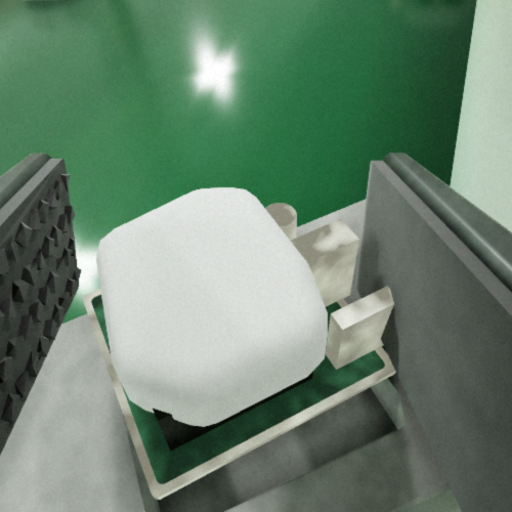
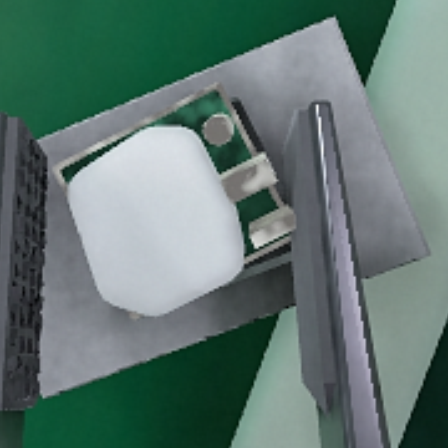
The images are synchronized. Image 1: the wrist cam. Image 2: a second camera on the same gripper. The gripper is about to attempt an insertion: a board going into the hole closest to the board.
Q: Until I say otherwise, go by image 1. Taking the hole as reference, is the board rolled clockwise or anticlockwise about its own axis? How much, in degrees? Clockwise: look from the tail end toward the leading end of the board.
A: anticlockwise, 5°
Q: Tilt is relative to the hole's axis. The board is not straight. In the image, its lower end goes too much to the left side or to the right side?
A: left
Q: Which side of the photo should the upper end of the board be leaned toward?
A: The left.
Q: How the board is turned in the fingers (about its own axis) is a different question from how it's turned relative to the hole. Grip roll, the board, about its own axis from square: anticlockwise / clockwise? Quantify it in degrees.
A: anticlockwise, 25°
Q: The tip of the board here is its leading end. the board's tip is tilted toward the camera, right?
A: no
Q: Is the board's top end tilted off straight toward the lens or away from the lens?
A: Toward the lens, 5 degrees.
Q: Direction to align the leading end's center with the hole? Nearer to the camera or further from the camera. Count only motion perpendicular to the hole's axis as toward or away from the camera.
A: nearer
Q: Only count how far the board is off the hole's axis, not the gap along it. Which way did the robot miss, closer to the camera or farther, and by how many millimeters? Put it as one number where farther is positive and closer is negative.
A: +2.9 mm
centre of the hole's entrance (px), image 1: [241, 373]
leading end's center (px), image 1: [231, 333]
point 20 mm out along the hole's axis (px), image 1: [219, 307]
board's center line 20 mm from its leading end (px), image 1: [221, 260]
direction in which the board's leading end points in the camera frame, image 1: [0.09, 0.68, 0.73]
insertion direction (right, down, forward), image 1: [0.20, 0.71, 0.68]
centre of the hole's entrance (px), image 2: [188, 207]
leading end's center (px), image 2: [179, 199]
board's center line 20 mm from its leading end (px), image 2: [168, 216]
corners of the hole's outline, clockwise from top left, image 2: [72, 163], [244, 92], [308, 254], [133, 320]
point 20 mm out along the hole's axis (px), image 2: [168, 219]
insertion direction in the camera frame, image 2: [0.11, 0.00, 0.99]
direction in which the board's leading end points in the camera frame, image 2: [0.00, -0.05, 1.00]
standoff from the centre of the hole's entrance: 8.6 mm
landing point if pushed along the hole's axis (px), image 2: [187, 195]
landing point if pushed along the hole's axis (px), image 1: [240, 359]
